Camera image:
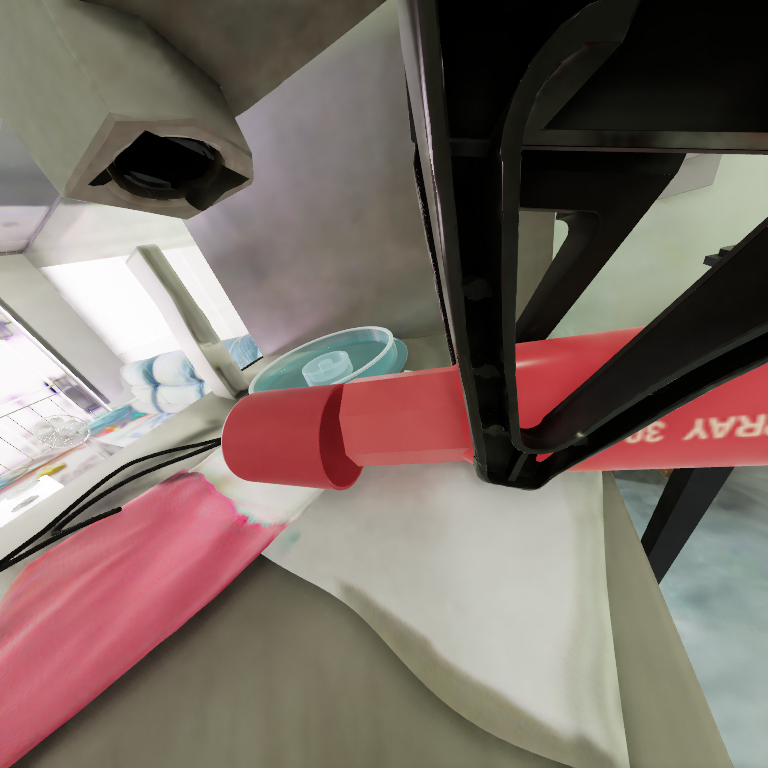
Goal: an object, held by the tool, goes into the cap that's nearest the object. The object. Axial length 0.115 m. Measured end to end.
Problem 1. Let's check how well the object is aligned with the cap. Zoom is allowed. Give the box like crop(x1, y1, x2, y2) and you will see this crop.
crop(290, 270, 650, 630)
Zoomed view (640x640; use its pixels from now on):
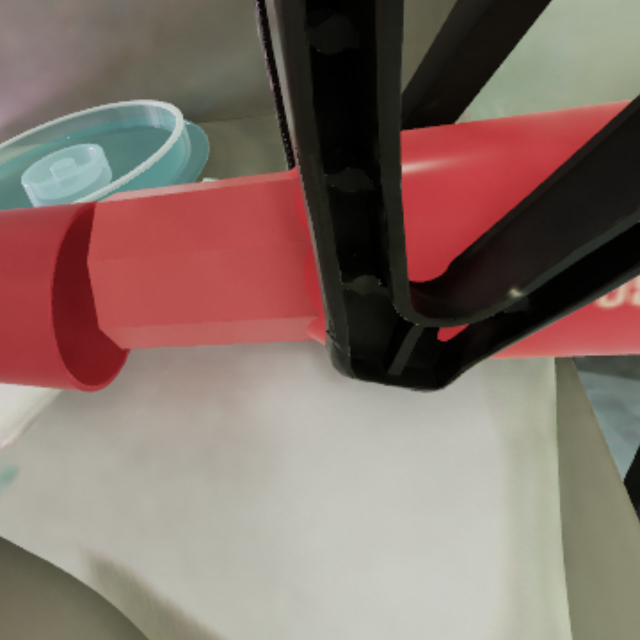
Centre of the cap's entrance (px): [103, 292]
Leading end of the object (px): [118, 267]
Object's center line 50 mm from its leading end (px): [414, 241]
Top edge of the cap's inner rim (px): [104, 206]
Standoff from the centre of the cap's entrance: 3 mm
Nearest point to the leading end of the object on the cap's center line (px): [118, 292]
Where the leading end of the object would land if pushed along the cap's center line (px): [103, 268]

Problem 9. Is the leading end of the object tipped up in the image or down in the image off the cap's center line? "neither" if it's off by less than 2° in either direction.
Down

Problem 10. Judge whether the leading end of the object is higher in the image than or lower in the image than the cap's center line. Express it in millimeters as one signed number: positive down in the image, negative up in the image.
-4

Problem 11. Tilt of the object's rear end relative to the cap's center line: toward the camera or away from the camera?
Away
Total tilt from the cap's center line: 7.9°
